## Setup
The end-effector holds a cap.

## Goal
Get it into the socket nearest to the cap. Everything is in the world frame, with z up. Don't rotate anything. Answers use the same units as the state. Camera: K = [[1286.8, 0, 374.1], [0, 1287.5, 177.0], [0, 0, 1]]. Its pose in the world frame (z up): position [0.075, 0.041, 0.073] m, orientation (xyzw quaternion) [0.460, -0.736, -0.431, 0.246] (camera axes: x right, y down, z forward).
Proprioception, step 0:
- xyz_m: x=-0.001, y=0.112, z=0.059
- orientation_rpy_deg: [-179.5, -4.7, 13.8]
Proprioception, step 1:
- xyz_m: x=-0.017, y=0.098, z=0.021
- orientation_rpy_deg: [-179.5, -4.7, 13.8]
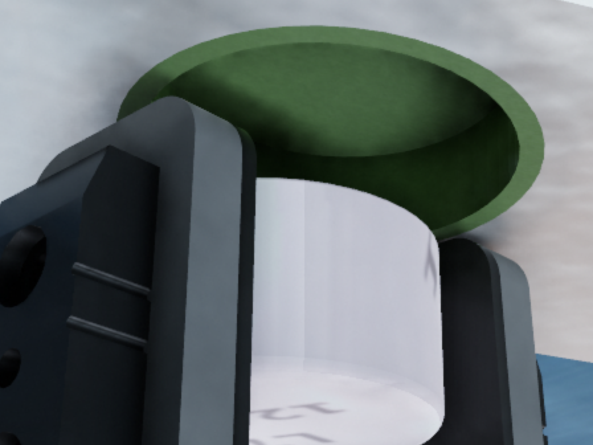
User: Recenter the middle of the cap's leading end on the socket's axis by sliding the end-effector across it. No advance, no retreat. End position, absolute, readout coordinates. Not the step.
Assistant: x=-0.012, y=0.089, z=0.021
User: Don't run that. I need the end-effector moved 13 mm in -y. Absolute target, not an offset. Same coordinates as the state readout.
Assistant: x=-0.017, y=0.085, z=0.021
